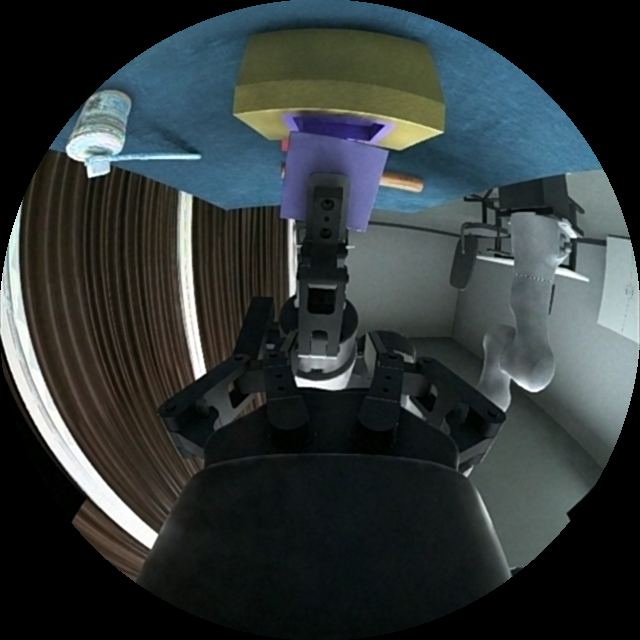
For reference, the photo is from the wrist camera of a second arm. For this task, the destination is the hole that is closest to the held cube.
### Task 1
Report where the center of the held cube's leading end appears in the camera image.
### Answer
(338, 138)
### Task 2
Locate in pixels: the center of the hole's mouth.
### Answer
(337, 129)
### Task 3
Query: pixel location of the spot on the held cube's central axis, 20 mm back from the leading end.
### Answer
(332, 168)
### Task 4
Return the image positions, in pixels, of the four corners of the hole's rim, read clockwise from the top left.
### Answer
(292, 117), (385, 125), (369, 141), (302, 136)
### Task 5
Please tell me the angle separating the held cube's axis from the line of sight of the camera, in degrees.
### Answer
88°
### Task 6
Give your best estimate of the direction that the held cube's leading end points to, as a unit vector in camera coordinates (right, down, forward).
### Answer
[0.17, -0.68, -0.71]
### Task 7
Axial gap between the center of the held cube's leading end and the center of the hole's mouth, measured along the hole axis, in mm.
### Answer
10.0 mm
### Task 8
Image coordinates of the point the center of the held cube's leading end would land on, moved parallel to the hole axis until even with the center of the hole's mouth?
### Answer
(339, 124)
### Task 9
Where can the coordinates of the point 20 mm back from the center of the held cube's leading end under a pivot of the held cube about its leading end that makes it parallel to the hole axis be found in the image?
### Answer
(336, 168)
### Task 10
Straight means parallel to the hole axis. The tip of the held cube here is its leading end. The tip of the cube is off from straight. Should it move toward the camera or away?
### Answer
away
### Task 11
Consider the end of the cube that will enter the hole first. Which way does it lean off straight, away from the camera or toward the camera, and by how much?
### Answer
Toward the camera, 12°
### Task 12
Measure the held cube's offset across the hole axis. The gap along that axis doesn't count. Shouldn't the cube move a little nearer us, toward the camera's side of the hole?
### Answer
No
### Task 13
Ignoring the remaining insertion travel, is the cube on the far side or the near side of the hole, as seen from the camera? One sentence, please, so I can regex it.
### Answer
It is on the near side.
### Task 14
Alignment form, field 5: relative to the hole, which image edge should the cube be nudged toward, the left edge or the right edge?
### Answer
Left edge
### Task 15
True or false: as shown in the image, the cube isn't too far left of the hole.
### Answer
True
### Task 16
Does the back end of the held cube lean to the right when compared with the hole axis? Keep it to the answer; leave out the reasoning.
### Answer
no
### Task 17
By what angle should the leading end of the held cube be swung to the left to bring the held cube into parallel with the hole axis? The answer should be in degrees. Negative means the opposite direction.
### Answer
7
